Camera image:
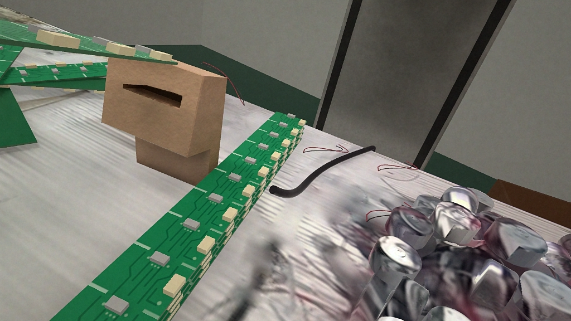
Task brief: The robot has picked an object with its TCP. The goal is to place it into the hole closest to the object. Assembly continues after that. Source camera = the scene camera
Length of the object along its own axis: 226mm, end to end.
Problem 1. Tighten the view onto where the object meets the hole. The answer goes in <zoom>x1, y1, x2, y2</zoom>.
<zoom>0, 0, 310, 310</zoom>
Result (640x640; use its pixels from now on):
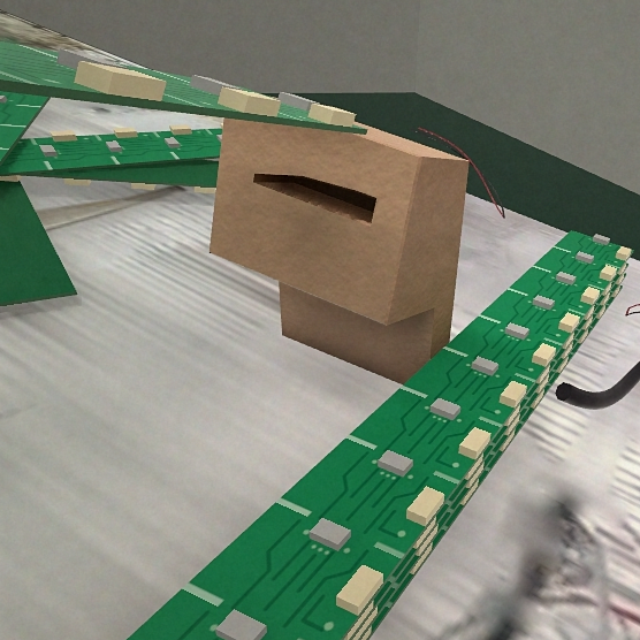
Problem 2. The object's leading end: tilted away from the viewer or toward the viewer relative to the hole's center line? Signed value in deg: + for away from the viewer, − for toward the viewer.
+5
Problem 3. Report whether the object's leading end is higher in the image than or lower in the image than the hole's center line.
Higher
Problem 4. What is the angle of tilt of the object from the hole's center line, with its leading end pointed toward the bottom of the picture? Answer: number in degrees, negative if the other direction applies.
-1
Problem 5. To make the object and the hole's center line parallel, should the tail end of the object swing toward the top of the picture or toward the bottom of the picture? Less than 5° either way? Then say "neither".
neither
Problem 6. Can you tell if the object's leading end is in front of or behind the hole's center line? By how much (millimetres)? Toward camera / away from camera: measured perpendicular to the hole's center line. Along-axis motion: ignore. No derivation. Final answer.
5.5 mm in front
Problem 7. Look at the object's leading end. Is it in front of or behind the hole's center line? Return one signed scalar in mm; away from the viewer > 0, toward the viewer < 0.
-5.5
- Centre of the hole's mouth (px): x=313, y=189
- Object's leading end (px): x=304, y=106
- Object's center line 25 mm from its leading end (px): x=214, y=90
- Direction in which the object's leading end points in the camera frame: [0.18, -0.24, 0.95]
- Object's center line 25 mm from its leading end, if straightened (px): x=204, y=88
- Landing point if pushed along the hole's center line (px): x=330, y=110
